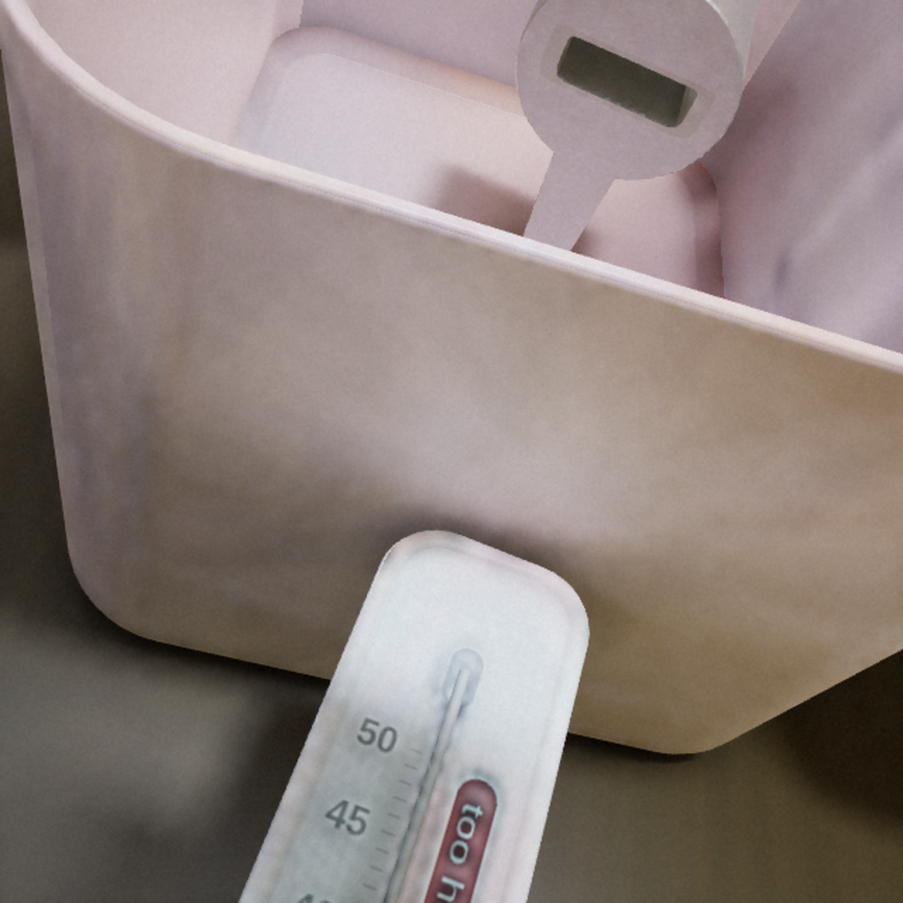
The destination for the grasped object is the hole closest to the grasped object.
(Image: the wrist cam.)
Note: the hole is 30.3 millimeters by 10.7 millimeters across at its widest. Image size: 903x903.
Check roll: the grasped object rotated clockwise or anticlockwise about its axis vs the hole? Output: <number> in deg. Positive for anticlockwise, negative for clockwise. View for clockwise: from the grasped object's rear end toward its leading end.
3

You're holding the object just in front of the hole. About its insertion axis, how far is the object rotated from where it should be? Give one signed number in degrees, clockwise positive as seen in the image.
-3°

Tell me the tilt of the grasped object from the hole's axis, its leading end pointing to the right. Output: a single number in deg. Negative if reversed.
1

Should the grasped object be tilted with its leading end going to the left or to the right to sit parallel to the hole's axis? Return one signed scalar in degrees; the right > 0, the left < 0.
-1

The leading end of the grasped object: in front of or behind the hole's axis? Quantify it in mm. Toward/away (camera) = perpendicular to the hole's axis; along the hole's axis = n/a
2.3 mm behind

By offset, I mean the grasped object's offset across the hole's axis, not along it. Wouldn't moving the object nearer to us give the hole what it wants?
Yes

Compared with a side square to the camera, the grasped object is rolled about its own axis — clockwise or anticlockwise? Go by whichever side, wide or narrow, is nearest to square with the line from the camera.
clockwise

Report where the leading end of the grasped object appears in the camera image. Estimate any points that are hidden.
(494,564)

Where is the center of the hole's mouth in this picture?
(625,83)

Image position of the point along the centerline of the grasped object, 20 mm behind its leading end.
(453,689)

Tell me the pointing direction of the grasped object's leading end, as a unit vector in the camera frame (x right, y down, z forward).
[0.29, -0.73, 0.62]

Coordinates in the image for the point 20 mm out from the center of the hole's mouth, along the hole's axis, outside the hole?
(608,134)

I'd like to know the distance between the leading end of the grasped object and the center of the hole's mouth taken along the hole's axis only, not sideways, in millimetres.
124.9

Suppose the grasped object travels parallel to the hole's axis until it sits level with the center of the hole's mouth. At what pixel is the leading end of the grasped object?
(638,97)

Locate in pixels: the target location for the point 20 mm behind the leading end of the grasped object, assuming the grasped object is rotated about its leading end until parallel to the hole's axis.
(455,691)
